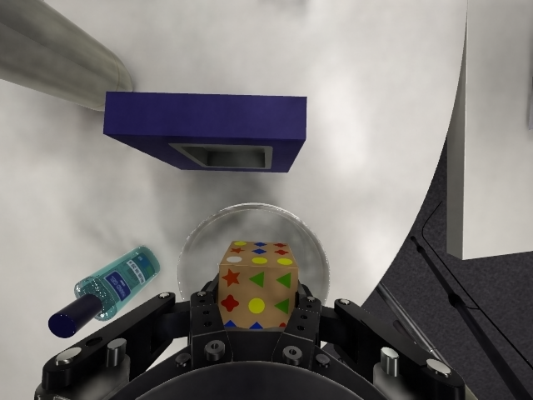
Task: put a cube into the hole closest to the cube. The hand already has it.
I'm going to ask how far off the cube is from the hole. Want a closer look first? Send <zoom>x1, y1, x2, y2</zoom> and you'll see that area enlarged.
<zoom>120, 120, 380, 380</zoom>
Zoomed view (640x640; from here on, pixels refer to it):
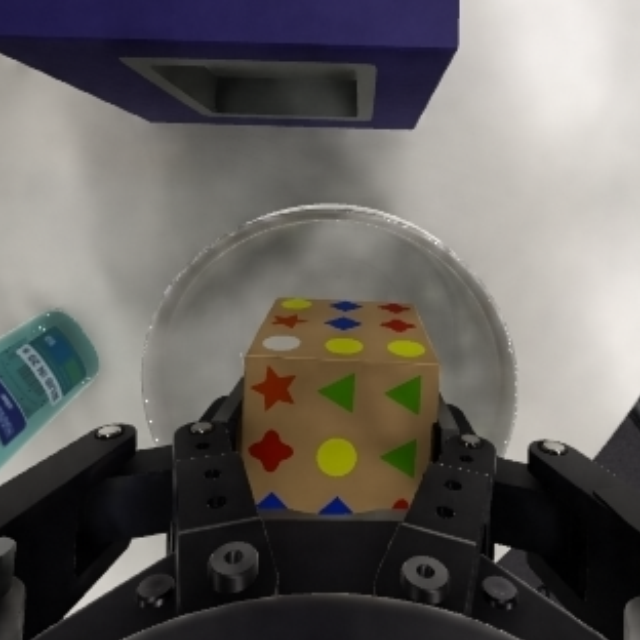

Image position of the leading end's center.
[344, 322]

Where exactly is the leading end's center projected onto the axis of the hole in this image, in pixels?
[262, 320]

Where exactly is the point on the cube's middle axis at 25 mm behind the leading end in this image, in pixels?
[341, 395]

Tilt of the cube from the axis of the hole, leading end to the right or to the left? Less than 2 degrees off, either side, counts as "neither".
neither

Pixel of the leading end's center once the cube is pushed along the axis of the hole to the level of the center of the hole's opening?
[351, 98]

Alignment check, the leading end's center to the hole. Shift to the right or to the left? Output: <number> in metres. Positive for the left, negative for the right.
0.0266

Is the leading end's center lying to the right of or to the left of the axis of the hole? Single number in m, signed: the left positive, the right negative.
-0.0266

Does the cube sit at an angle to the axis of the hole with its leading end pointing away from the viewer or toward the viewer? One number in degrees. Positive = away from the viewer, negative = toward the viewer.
-8

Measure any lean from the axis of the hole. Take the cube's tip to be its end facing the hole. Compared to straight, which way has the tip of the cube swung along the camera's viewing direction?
Toward the camera

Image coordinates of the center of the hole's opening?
[271, 95]

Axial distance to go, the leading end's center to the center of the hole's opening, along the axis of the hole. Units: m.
0.0740 m

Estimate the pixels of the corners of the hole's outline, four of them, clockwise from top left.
[144, 64], [356, 70], [358, 117], [213, 113]
